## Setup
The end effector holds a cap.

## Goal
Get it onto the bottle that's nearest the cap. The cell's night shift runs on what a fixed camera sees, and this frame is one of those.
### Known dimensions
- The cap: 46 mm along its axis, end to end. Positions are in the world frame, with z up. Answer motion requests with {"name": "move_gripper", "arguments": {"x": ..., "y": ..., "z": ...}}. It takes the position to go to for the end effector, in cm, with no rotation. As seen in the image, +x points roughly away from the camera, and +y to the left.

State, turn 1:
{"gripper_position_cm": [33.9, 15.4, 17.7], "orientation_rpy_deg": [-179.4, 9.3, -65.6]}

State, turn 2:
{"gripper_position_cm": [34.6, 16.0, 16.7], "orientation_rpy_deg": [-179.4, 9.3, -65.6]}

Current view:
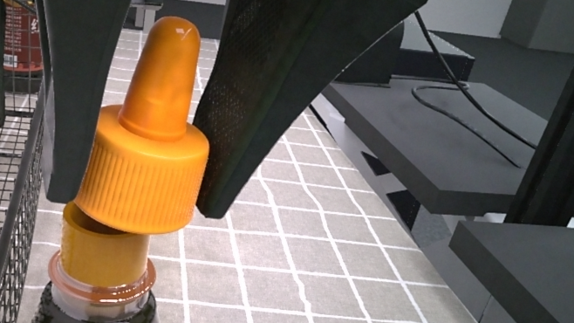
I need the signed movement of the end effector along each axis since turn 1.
[0.7, 0.6, -1.0]
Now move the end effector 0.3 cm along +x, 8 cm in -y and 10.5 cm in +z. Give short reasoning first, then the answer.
Now at [34.6, 16.0, 16.7]
Move by [0.3, -8.0, 10.5]
x: 34.6 + 0.3 = 34.9
y: 16.0 - 8.0 = 8.0
z: 16.7 + 10.5 = 27.2
Final answer: {"name": "move_gripper", "arguments": {"x": 34.9, "y": 8.0, "z": 27.2}}
